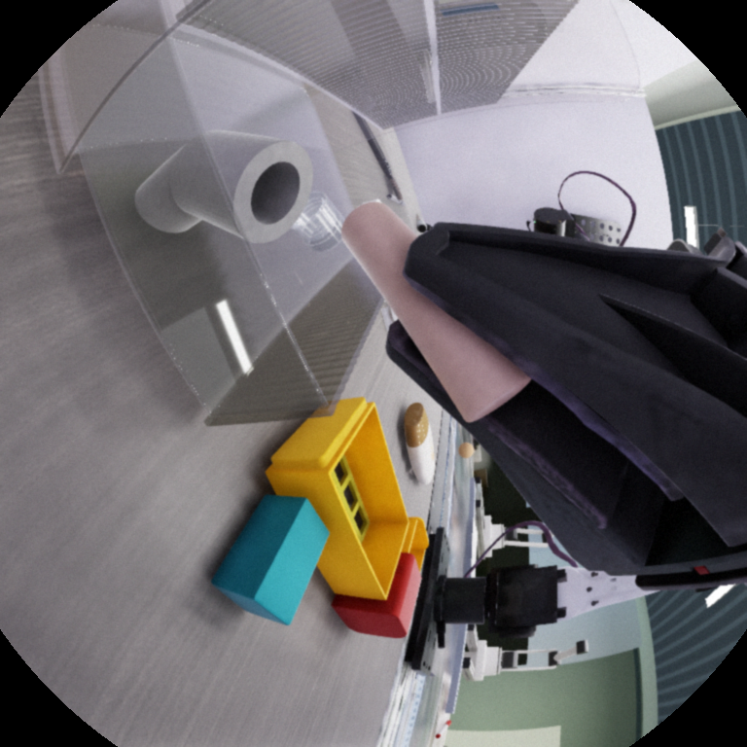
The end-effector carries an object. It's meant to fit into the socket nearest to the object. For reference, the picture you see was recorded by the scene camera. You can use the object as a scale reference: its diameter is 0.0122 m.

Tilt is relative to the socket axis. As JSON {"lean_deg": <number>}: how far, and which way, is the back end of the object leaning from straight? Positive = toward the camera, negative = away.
{"lean_deg": 25}
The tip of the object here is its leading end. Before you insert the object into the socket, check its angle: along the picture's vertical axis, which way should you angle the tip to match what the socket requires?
Down
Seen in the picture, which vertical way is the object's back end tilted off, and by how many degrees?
Down, 17°
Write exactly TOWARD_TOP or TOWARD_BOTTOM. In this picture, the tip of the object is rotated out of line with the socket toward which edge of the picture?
TOWARD_TOP
